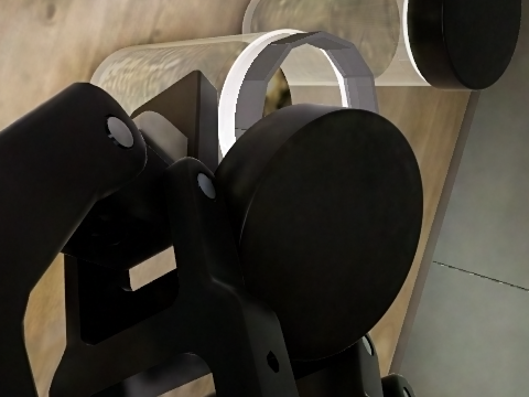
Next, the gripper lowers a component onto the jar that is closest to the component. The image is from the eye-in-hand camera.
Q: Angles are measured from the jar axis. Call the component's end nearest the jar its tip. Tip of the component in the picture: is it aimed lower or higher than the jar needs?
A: higher
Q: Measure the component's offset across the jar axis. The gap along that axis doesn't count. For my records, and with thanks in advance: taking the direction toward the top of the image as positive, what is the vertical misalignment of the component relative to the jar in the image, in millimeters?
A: -23.8 mm
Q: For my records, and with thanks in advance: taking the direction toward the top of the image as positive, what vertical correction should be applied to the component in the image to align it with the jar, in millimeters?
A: +23.8 mm
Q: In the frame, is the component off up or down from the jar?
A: down
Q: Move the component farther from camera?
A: Yes
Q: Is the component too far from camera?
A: No
